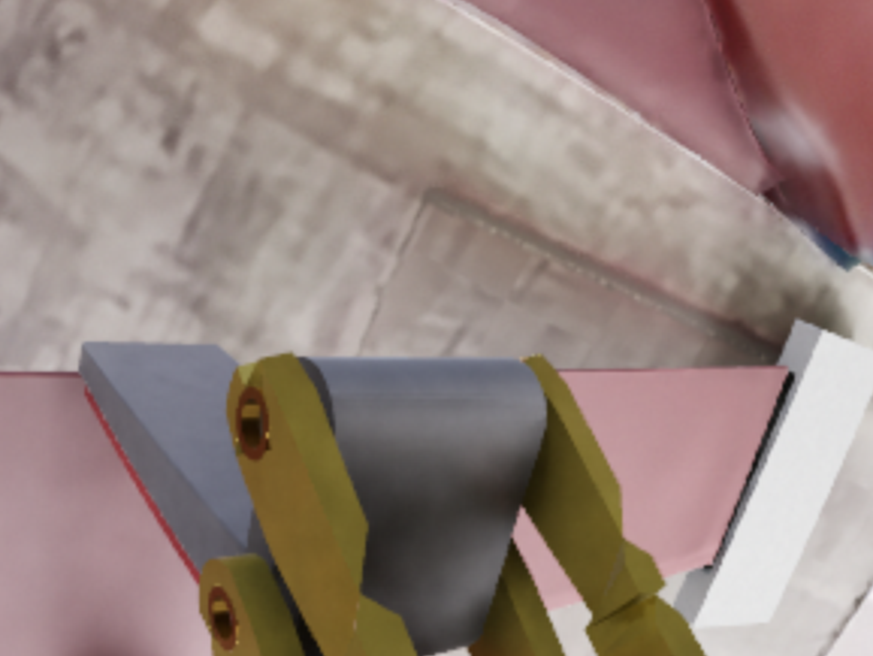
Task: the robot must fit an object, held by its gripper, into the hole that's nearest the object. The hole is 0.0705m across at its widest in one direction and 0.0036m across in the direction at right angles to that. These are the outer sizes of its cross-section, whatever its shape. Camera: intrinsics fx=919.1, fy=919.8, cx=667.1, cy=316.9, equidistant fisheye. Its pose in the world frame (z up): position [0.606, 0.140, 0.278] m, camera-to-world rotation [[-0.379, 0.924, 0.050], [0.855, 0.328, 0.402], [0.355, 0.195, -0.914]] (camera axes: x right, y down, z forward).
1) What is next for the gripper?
Swing the object's rear end 11° toward the top of the picture and 3° to the far side, pivoting on its leading end. Twist it 3° counterclockwise, as seen from its rear end. Shift the object 0.2 cm toward the bottom of the picture and 0.5 cm to the far side. Then slide it straight in.
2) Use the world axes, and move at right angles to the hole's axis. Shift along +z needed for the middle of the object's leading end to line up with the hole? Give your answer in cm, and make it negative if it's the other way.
-0.4
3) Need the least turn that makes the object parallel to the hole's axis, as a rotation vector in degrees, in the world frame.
[6, -4, -8]
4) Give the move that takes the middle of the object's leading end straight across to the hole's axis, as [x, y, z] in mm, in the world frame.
[3.7, -1.9, -4.2]
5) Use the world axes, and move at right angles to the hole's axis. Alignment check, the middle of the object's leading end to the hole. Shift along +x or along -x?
+x
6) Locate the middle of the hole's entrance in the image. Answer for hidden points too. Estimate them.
(748,475)
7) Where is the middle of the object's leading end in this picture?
(748,468)
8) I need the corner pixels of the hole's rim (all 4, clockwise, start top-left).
(787,370), (796,374), (708,575), (700,570)
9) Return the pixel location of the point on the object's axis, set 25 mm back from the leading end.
(700,476)
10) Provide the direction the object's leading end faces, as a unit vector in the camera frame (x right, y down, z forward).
[0.61, 0.03, 0.79]
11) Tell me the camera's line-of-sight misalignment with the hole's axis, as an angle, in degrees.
35
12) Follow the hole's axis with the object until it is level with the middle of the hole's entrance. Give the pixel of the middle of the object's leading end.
(763,470)
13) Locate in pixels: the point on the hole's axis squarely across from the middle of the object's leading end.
(733,472)
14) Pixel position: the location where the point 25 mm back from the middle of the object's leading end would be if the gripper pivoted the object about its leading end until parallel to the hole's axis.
(698,460)
